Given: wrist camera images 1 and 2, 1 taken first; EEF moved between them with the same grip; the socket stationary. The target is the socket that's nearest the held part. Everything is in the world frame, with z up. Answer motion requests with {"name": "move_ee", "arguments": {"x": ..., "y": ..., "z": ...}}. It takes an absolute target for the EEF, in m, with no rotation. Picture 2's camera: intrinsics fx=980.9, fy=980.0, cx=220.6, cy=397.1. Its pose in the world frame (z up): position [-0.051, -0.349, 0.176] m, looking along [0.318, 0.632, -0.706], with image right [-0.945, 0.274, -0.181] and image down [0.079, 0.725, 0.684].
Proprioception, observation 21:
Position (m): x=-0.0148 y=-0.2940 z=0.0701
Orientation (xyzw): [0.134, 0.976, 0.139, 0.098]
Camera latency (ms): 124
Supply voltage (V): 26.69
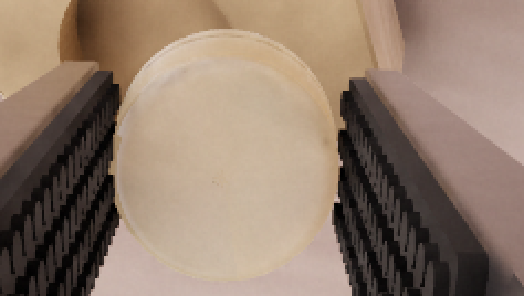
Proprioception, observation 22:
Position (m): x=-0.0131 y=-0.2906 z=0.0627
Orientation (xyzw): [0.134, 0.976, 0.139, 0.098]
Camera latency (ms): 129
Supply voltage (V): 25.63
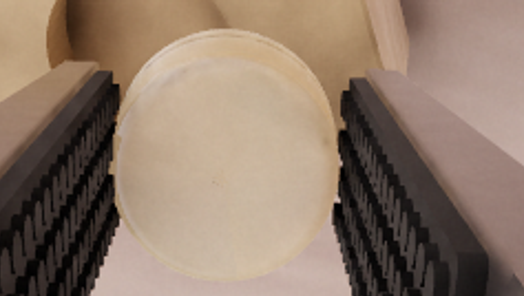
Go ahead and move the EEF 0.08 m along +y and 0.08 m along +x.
{"name": "move_ee", "arguments": {"x": 0.0669, "y": -0.2106, "z": 0.0627}}
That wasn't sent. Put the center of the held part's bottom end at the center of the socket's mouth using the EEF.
{"name": "move_ee", "arguments": {"x": 0.0038, "y": -0.2956, "z": 0.0404}}
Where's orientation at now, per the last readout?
[0.134, 0.976, 0.139, 0.098]
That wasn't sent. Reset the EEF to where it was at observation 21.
{"name": "move_ee", "arguments": {"x": -0.0148, "y": -0.2940, "z": 0.0701}}
